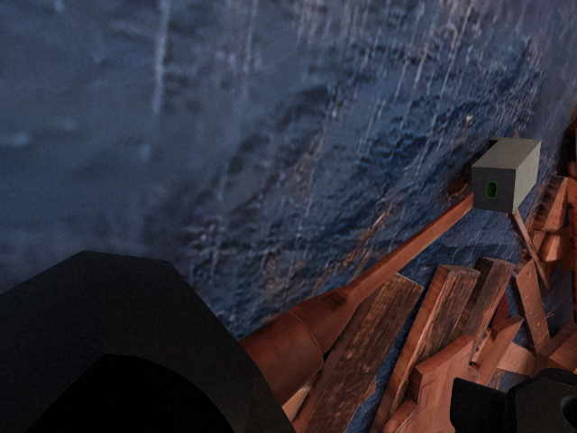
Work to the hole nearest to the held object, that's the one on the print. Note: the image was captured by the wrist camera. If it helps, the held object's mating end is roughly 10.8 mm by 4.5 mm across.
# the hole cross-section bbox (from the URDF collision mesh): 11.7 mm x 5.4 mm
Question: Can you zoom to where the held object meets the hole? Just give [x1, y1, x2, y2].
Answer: [400, 150, 530, 280]
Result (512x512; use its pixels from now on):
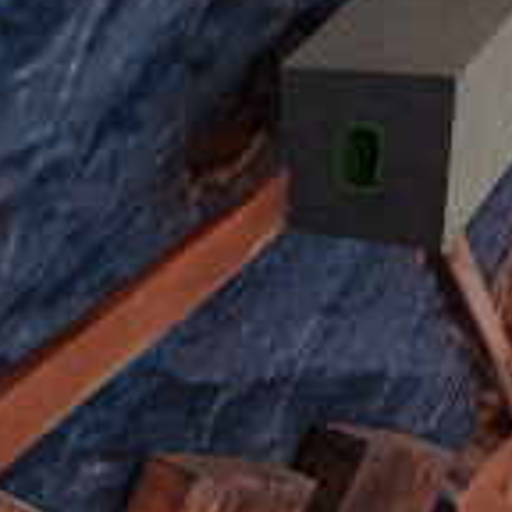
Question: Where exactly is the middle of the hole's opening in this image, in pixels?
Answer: (360, 157)
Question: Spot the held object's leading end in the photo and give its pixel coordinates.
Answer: (284, 196)
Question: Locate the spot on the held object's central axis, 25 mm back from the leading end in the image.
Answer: (185, 271)
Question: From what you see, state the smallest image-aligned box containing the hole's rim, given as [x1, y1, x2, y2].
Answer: [341, 126, 379, 188]
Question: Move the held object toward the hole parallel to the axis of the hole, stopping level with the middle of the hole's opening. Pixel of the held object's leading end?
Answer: (371, 101)
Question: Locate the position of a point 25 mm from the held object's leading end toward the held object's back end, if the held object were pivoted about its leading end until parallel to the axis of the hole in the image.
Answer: (211, 275)
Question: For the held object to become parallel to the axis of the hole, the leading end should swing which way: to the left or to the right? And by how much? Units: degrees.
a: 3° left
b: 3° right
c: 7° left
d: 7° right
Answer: c
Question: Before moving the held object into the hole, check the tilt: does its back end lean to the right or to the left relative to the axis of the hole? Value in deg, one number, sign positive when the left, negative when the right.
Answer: 7
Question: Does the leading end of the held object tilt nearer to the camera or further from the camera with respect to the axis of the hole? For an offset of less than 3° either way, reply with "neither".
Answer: nearer
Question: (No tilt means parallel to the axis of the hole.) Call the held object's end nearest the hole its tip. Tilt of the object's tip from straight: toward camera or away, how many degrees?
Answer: Toward, 5°
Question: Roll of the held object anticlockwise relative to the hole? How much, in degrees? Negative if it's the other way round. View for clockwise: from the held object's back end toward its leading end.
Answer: -1
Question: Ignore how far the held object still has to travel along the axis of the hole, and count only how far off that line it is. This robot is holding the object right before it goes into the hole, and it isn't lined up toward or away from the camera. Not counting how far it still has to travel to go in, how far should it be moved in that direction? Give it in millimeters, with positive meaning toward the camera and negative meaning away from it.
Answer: -10 mm
